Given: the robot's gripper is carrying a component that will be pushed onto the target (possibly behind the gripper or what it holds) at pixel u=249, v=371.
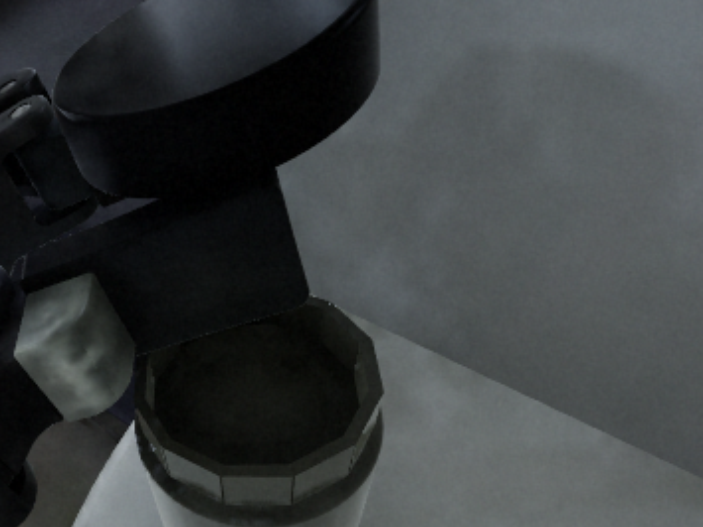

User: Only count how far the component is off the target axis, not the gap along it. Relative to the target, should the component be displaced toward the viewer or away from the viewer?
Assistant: Toward the viewer
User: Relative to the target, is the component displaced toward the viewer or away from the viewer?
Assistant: Away from the viewer
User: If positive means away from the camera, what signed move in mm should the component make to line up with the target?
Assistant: -28.0 mm
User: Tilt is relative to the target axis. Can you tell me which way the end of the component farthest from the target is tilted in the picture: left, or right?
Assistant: Left
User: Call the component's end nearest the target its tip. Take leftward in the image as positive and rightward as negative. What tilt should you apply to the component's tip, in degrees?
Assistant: 9°
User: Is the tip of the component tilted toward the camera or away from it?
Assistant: toward
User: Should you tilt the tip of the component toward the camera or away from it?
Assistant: away
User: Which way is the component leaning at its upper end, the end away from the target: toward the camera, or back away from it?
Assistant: Back away from it
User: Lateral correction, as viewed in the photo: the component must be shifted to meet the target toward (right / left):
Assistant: Right
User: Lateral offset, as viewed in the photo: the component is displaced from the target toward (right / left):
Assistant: Left
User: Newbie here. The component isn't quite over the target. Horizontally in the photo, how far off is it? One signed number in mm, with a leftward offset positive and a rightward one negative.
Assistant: +2.9 mm
